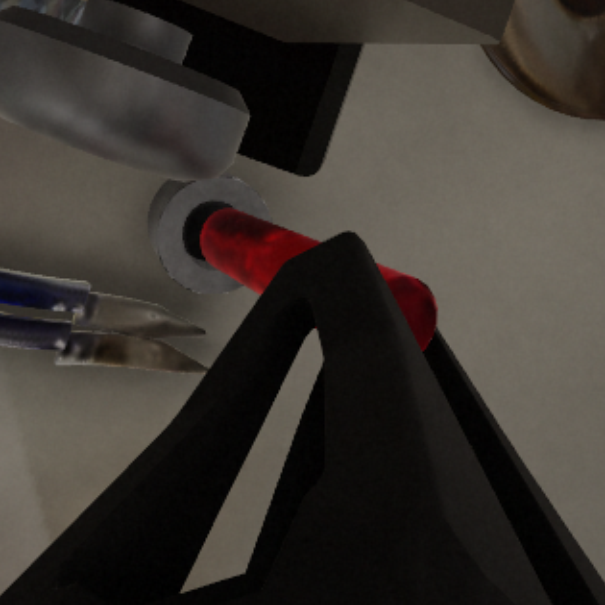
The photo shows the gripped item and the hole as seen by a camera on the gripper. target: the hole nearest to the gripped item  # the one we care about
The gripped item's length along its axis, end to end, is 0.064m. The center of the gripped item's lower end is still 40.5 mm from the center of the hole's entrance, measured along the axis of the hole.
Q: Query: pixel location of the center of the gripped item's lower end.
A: (226, 238)
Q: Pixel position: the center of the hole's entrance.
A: (215, 235)
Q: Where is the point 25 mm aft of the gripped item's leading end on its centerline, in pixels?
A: (277, 261)
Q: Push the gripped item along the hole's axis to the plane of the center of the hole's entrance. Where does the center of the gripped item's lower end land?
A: (195, 208)
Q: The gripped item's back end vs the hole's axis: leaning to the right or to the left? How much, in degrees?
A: right, 11°
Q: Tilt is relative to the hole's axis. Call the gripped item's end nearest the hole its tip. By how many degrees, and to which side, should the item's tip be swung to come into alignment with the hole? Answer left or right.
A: 11 degrees, right
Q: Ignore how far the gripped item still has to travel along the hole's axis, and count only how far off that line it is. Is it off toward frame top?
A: Yes
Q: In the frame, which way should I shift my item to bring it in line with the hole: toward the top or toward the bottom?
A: bottom
